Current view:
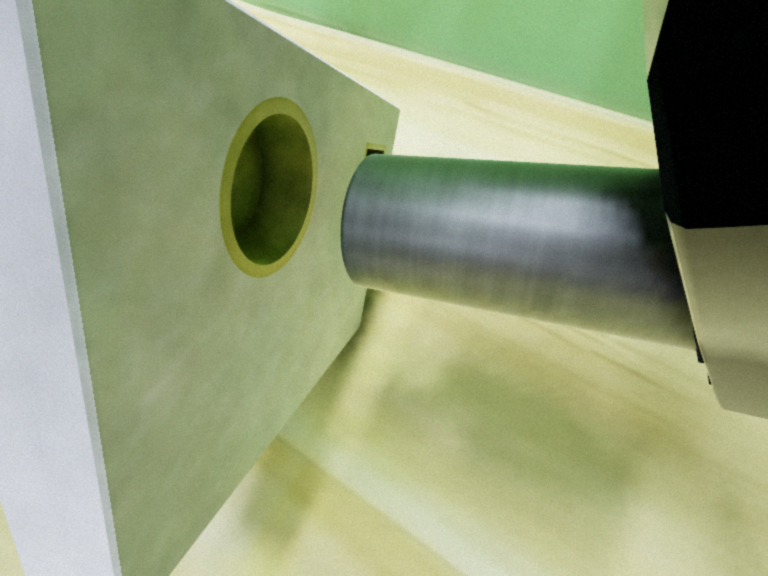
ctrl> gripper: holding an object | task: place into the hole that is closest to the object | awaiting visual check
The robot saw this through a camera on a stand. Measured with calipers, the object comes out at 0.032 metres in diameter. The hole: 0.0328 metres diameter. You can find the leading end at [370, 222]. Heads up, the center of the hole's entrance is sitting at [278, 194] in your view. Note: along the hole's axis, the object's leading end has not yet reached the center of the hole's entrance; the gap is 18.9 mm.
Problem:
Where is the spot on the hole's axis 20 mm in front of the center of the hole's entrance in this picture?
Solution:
[362, 215]

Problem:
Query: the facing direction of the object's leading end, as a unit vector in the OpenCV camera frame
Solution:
[-0.93, -0.18, 0.33]

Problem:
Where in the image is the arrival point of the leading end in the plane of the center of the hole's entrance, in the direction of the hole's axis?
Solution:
[300, 205]

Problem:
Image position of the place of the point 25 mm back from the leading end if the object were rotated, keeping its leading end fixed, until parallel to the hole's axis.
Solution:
[470, 248]

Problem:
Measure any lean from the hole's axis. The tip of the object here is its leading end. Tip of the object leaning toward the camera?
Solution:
No

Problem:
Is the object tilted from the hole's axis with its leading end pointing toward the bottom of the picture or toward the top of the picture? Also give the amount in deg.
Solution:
6° down

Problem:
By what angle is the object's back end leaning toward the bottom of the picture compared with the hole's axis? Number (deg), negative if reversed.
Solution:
-6

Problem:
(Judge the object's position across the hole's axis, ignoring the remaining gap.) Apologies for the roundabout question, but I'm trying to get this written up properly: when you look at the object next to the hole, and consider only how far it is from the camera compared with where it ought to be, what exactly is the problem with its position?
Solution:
It's too far from the camera

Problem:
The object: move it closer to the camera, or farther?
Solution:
Closer

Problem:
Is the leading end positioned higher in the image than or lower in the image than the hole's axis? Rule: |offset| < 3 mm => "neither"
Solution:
neither

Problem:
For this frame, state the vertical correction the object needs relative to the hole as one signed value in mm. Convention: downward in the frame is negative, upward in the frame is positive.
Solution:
+1.3 mm

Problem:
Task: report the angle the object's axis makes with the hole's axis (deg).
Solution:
10
